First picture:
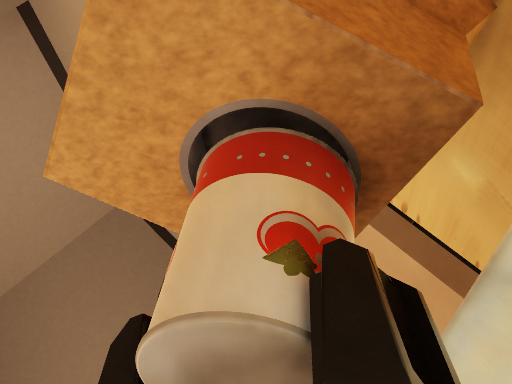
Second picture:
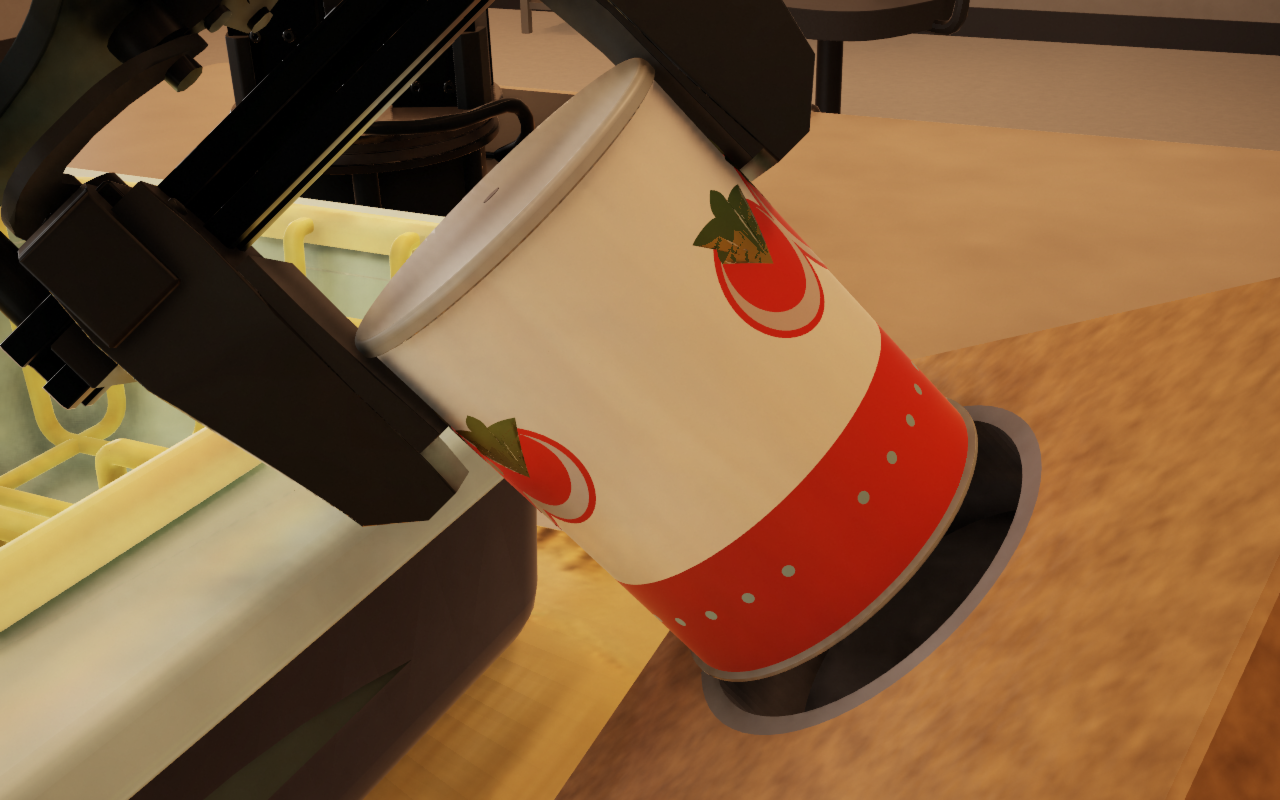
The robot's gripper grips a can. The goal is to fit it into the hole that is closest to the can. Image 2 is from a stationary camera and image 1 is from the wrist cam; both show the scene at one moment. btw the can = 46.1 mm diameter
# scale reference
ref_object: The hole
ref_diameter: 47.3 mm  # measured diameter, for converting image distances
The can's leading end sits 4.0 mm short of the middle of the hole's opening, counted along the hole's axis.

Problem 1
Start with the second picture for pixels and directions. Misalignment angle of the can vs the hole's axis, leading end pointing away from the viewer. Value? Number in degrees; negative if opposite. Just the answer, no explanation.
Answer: -0.2
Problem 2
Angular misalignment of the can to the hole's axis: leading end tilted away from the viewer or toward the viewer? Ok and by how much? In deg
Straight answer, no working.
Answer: toward, 0.2°
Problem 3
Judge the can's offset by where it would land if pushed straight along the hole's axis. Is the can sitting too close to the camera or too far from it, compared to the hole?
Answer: Too far
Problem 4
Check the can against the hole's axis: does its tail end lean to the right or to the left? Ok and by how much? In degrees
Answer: left, 0.6°
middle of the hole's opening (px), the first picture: [268, 176]
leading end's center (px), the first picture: [275, 192]
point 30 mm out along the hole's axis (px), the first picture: [252, 255]
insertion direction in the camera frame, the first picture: [0.15, -0.68, 0.72]
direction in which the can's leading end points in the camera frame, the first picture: [0.14, -0.67, 0.72]
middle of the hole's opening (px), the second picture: [860, 560]
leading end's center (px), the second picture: [827, 533]
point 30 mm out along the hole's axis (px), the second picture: [701, 395]
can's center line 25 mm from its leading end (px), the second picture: [694, 399]
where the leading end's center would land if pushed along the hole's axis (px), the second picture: [847, 554]
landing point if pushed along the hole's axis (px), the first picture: [277, 183]
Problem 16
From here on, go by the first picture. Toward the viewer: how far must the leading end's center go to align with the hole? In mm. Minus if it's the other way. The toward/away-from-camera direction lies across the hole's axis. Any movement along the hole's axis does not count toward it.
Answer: 2.2
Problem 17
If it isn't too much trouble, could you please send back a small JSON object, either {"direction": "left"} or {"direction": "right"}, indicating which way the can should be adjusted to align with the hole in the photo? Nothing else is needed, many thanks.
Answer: {"direction": "left"}
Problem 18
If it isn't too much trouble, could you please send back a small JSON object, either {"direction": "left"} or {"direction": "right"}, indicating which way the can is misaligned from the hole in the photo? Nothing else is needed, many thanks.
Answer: {"direction": "right"}
